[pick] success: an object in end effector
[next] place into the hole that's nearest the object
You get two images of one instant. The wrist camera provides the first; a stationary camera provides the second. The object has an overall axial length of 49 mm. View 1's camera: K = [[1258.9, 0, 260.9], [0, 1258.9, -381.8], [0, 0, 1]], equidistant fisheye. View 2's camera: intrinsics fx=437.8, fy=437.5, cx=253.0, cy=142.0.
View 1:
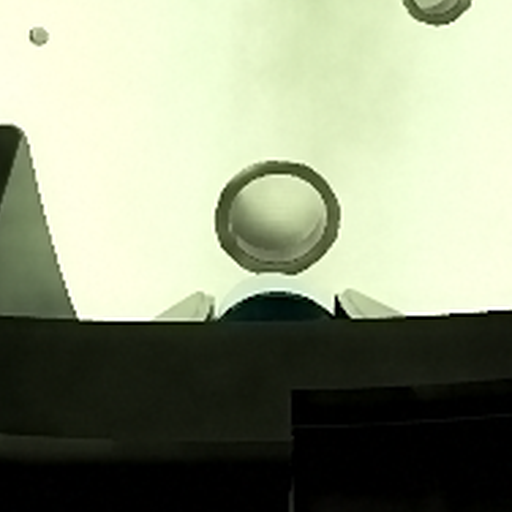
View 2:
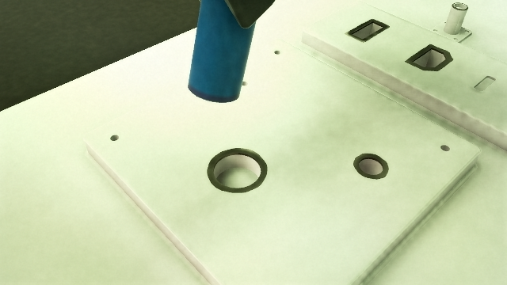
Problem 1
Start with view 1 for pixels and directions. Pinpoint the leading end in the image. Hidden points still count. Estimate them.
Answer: (271, 324)

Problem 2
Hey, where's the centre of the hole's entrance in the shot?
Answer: (278, 219)

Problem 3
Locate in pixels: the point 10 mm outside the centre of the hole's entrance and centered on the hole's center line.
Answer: (283, 237)

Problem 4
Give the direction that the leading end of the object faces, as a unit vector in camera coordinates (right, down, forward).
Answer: [-0.01, 0.46, 0.89]

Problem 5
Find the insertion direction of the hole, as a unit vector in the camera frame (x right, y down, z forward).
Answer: [-0.07, 0.16, 0.98]

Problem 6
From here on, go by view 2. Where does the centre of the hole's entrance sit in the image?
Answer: (237, 169)

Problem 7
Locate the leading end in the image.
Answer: (213, 91)

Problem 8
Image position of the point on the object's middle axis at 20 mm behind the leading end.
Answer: (225, 27)

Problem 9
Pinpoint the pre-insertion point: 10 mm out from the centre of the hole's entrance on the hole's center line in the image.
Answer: (236, 150)

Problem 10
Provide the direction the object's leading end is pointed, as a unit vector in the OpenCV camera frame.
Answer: [-0.22, 0.84, 0.49]

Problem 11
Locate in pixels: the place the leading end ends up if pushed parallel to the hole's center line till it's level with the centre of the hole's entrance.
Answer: (218, 169)

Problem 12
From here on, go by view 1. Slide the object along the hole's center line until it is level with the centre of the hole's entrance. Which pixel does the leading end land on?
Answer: (255, 248)

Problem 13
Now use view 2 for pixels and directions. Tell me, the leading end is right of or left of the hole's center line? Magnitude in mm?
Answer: Left, 6.6 mm

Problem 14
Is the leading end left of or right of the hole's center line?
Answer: Left

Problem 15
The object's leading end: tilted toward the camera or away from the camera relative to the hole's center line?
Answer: Toward

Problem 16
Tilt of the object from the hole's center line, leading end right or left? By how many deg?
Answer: Left, 13 degrees

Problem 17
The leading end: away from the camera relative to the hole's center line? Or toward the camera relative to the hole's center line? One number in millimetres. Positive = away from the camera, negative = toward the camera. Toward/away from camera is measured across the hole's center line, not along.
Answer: 0.5

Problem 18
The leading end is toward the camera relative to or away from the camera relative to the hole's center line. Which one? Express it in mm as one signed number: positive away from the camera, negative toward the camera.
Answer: 0.5
